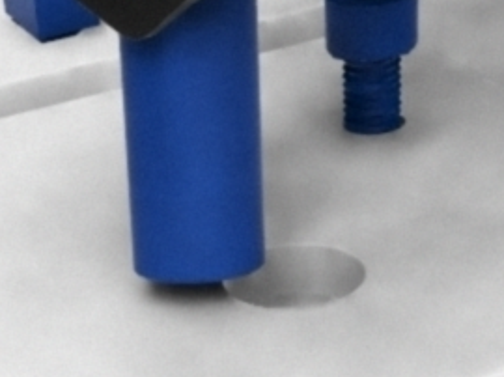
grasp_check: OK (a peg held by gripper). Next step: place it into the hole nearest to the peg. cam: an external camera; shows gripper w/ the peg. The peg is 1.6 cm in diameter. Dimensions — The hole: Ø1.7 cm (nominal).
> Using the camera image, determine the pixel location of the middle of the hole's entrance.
(293, 274)
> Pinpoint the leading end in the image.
(199, 268)
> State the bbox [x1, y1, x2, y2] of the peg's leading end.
[133, 252, 265, 284]
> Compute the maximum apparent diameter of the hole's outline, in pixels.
142
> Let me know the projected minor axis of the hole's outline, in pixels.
63
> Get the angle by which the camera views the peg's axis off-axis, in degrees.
76
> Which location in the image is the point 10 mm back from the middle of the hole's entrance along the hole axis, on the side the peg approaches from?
(290, 199)
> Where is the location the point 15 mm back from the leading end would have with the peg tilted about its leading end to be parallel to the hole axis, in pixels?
(190, 152)
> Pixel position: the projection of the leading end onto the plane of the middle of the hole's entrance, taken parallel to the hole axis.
(201, 293)
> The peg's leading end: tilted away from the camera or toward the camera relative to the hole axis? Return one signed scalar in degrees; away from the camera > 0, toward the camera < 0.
-13
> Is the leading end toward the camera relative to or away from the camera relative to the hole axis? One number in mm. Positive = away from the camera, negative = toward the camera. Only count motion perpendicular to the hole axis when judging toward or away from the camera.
-3
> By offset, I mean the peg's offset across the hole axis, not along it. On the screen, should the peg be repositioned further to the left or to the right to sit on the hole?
It should be repositioned further to the right.
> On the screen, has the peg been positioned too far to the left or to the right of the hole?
It has been positioned too far to the left.
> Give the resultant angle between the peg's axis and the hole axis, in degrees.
13
